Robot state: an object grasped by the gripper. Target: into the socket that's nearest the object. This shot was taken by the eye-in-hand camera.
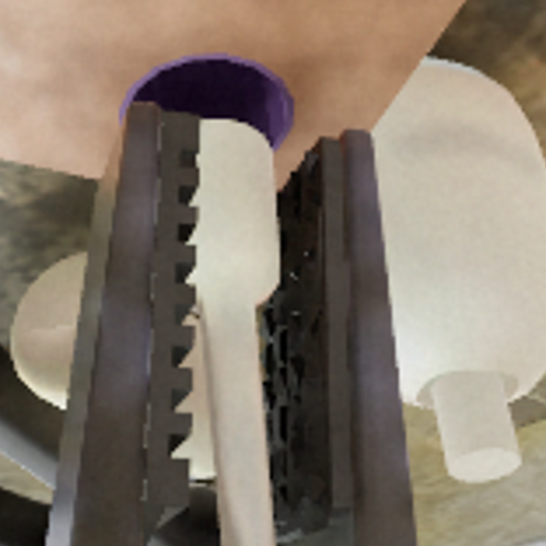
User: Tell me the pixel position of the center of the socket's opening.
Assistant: (207, 118)
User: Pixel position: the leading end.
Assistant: (212, 161)
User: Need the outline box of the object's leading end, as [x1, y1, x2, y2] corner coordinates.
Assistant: [151, 118, 271, 201]
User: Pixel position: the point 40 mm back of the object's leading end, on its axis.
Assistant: (240, 474)
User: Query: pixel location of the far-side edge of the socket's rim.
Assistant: (212, 172)
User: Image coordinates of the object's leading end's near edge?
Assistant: (208, 118)
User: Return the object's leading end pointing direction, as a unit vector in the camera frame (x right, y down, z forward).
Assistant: [-0.08, -0.72, 0.68]
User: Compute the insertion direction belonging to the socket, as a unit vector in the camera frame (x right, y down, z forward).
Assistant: [-0.08, -0.73, 0.68]
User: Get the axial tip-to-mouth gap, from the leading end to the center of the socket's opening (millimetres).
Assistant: 5 mm
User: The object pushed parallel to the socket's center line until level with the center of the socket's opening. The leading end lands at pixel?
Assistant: (209, 129)
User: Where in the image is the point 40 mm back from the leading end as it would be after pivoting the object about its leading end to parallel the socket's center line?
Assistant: (240, 476)
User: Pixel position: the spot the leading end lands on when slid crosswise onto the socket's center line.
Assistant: (210, 150)
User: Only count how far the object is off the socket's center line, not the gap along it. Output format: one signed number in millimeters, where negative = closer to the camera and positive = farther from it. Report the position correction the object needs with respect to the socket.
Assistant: -2
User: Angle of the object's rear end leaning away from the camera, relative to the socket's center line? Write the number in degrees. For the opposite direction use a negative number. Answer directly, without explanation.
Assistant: -0.7
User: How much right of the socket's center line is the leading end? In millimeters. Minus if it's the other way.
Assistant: 0
